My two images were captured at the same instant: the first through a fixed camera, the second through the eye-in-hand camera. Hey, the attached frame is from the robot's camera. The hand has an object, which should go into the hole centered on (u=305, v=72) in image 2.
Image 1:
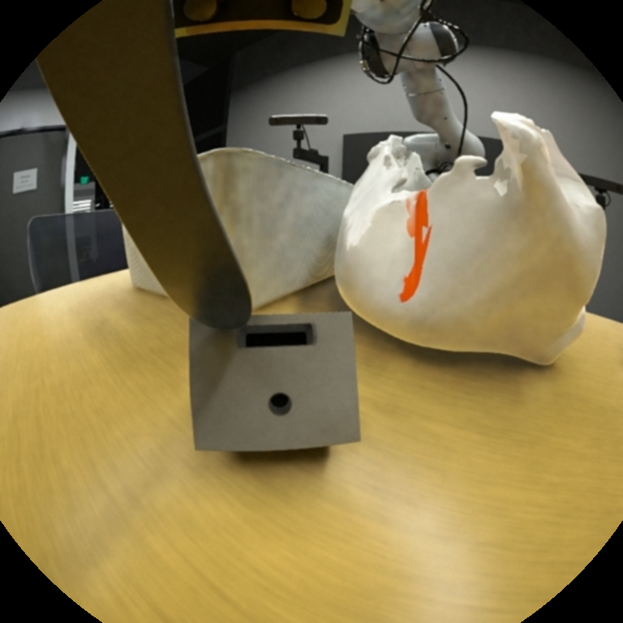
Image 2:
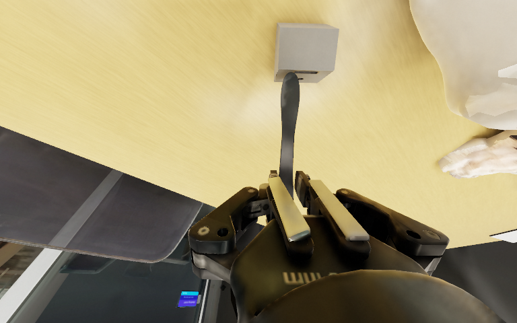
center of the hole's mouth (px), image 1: (276, 335)
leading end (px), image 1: (228, 326)
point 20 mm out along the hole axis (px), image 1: (276, 324)
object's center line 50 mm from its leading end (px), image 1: (173, 231)
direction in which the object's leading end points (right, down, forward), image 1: [-0.12, 0.34, 0.93]
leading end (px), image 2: (291, 72)
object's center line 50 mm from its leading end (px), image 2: (288, 122)
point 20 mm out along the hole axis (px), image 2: (304, 93)
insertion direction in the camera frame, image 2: [0.03, -0.98, -0.22]
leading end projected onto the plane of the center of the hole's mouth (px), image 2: (291, 71)
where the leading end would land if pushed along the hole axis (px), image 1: (228, 327)
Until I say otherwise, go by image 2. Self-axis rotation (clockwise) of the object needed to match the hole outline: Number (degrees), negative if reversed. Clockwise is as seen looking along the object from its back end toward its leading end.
-0.5
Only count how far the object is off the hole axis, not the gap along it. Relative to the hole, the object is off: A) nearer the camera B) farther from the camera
A
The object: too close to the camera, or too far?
Too close
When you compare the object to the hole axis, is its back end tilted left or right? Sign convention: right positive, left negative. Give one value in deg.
+1.0
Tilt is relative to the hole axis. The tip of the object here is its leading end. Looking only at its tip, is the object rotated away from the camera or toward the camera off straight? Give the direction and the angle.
Away from the camera, 6.7°
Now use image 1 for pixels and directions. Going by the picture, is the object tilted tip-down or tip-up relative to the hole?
tip-down
